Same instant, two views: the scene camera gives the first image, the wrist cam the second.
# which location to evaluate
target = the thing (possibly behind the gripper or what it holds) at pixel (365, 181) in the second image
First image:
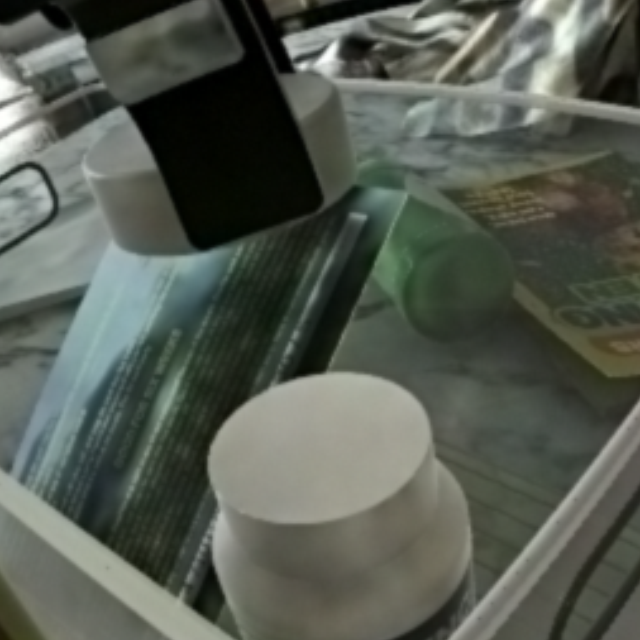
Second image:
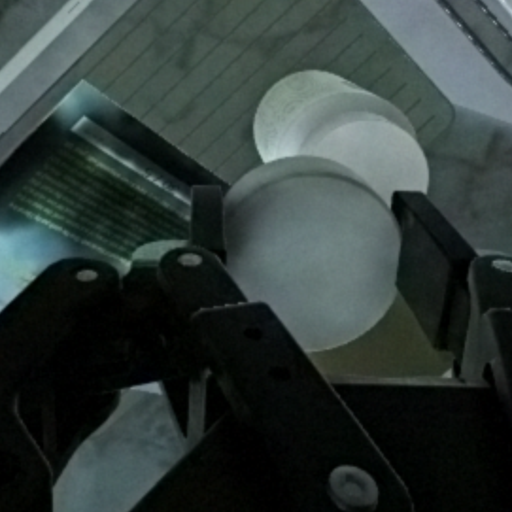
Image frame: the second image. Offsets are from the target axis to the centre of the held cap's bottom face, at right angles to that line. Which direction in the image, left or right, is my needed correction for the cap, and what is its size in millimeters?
Right, 28 mm
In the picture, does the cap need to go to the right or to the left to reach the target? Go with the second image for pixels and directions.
It needs to go to the right.
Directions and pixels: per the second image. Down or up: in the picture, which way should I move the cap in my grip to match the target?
up
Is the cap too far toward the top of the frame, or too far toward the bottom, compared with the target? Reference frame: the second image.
Too far toward the bottom
